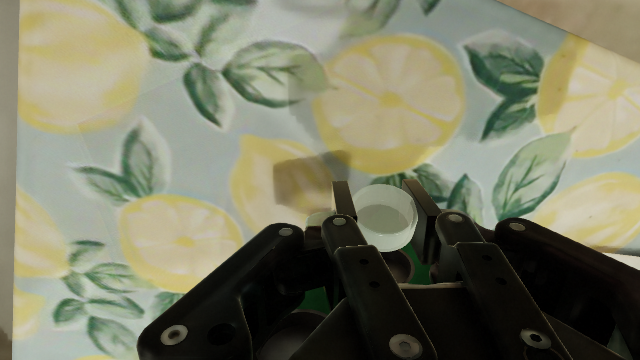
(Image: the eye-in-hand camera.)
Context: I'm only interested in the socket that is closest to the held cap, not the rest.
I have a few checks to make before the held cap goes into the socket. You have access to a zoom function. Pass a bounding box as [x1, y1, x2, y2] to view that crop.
[270, 150, 450, 330]
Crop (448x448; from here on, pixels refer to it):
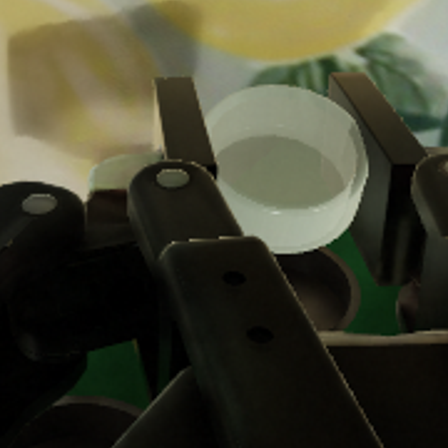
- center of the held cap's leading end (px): (275, 188)
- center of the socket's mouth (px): (266, 284)
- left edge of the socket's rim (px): (183, 275)
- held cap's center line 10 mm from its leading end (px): (282, 150)
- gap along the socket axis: 23.3 mm
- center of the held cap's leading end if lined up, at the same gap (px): (272, 178)
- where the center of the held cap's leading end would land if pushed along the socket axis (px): (268, 294)
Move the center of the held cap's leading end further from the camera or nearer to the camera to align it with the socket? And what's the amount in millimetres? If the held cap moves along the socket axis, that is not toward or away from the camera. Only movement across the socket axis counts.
3.0 mm further
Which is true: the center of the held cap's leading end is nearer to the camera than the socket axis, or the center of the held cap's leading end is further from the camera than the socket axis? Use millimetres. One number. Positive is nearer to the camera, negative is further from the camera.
3.0
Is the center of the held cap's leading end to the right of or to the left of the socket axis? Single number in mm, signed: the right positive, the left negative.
0.5
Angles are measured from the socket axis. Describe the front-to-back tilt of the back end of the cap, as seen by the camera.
Leaning toward the camera
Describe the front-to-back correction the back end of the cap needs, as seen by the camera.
Leaning away from the camera
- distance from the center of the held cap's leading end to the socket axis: 3.1 mm
